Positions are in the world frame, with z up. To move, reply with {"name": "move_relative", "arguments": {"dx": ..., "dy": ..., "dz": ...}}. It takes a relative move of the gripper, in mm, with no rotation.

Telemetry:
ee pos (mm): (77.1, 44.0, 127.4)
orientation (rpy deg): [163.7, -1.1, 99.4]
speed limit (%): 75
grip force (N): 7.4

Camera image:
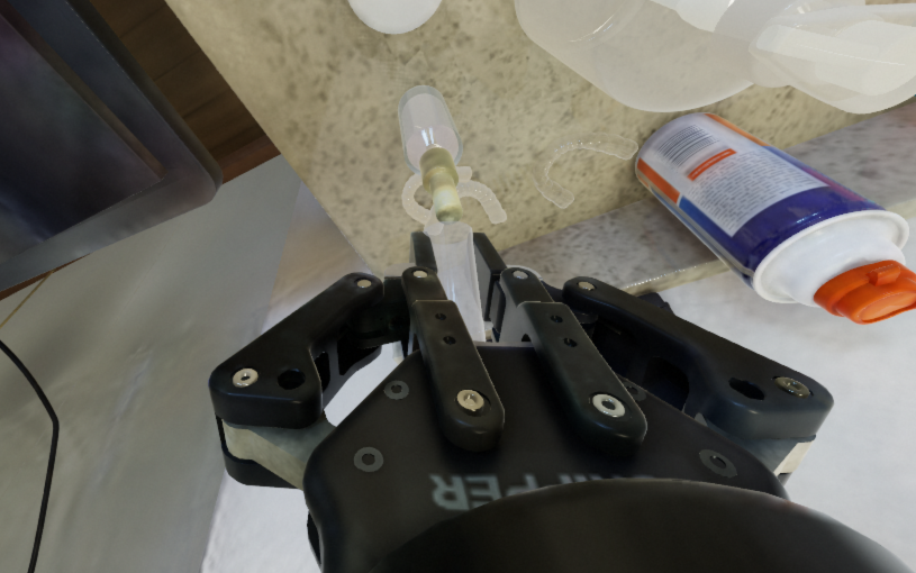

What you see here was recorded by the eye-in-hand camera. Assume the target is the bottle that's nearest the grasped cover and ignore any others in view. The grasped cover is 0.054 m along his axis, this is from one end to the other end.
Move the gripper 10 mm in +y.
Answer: {"name": "move_relative", "arguments": {"dx": 0.0, "dy": 10.0, "dz": 0.0}}
